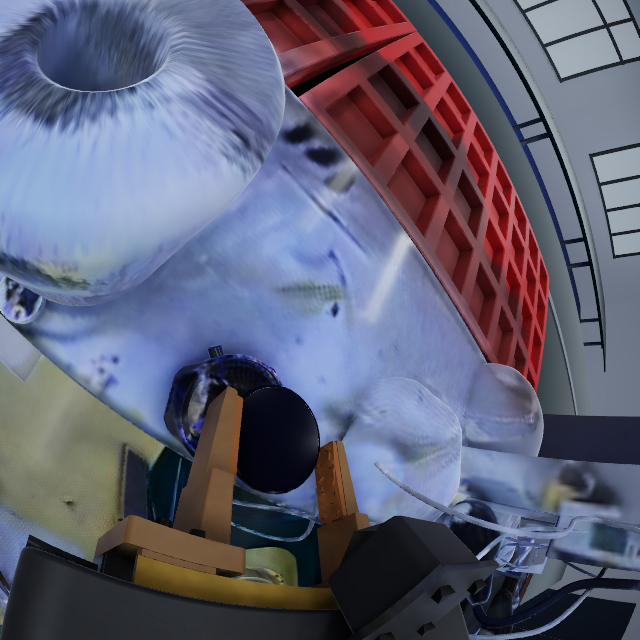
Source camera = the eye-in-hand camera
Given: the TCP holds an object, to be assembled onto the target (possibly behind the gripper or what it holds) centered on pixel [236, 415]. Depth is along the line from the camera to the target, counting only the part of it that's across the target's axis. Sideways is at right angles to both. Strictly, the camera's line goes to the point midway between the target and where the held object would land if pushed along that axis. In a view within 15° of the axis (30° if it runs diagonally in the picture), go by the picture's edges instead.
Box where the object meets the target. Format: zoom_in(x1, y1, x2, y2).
zoom_in(120, 310, 380, 570)
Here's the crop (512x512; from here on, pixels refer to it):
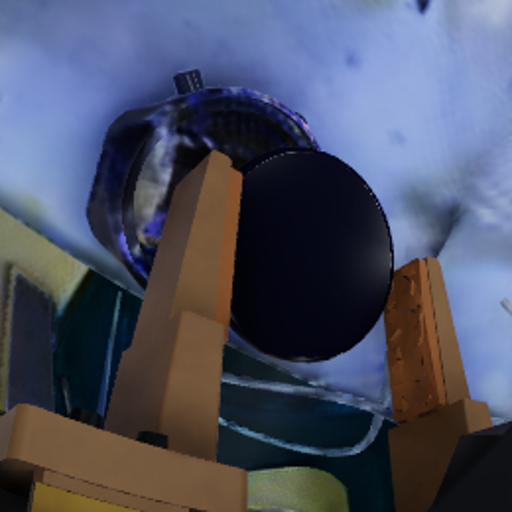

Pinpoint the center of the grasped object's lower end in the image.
[303, 254]

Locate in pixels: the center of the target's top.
[229, 207]

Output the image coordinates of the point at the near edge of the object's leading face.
[208, 213]

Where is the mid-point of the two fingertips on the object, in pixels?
[317, 232]

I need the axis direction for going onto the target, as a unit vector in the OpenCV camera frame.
[-0.62, 0.07, 0.78]

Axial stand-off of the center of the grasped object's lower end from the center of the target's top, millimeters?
8 mm

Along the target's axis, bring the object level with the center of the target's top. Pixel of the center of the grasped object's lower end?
[284, 245]

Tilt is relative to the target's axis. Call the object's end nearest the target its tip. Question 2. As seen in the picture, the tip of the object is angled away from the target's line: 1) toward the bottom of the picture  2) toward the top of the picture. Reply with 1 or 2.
1

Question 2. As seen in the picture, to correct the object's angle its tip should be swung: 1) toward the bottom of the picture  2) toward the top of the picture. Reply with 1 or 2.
2

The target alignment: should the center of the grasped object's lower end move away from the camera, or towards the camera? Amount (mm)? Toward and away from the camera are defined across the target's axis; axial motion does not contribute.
16 mm towards

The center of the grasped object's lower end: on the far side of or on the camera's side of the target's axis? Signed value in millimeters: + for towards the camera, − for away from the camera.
-16

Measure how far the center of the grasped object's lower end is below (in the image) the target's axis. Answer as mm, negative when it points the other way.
3

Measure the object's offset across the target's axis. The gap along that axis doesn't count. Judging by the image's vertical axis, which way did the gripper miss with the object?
Down
